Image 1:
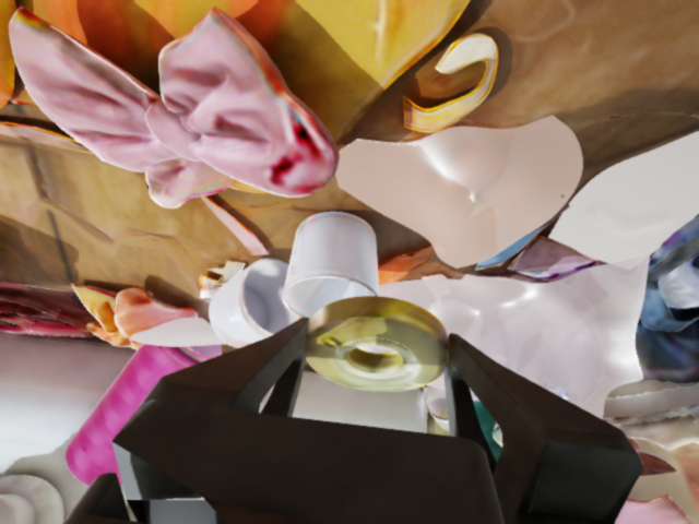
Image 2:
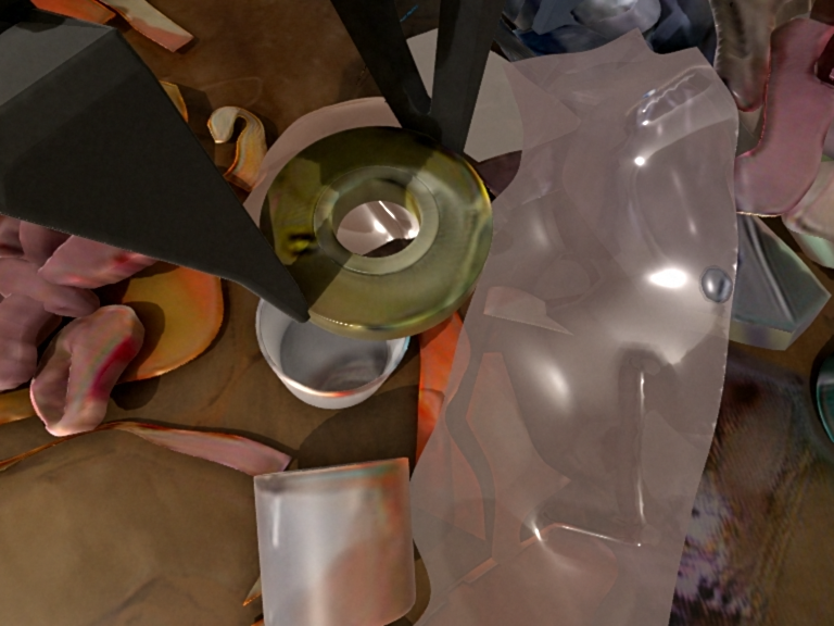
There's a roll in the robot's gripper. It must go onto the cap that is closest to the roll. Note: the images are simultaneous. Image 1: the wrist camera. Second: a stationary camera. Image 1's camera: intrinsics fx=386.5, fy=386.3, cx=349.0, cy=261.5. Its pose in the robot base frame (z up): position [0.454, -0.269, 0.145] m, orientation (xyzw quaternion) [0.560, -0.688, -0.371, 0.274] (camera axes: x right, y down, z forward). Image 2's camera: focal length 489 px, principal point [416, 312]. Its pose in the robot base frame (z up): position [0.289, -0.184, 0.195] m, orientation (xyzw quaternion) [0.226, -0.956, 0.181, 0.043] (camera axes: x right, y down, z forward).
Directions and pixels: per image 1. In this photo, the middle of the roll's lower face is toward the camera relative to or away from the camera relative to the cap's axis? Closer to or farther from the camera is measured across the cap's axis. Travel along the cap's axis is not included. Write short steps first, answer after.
Image 1: leading end at [376, 339], cap at [331, 302]
Image 2: leading end at [378, 237], cap at [335, 319]
Let g be the gap along the axis, d the offset away from image 1's camera, and s the offset to the right in image 1
s ≈ 20.0 mm
In image 1 it looks 13.5 mm out along the axis: 0.88 g + 0.48 d - 0.03 s = 13.5
In image 2 it looks 21.9 mm out along the axis: 0.31 g - 0.61 d + 0.73 s = 21.9
Solving: g = 17.7 mm, d = -3.0 mm
Answer: Toward
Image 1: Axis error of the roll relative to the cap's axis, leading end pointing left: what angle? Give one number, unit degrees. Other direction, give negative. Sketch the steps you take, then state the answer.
Leading end at [376, 339]
10 mm back along its center line: [374, 360]
If it were straight, that would be at [376, 362]
The difference has a component of 1.7 px left
At about 2.52 px/mm, that's 1.7 / 2.52 = 0.7 mm
Its tail end leans asin(0.7 / 10) = 4° that way, so its leading end points right
Answer: -4
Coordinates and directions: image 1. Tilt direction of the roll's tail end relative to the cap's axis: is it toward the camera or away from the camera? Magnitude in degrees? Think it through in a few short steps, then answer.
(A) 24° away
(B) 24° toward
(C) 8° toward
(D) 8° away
If it were straight, the roll would be seen about 66° from end-on
It's seen about 58° from end-on
Its tail end leans 66 - 58 = 8° toward the camera, so its leading end points away from the camera
Answer: C
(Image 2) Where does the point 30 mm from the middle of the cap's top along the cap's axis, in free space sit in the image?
[336, 277]
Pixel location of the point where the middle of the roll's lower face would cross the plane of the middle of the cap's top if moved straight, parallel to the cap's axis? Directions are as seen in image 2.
[373, 265]
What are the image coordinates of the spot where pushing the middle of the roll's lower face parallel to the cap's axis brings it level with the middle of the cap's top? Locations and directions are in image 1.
[376, 301]
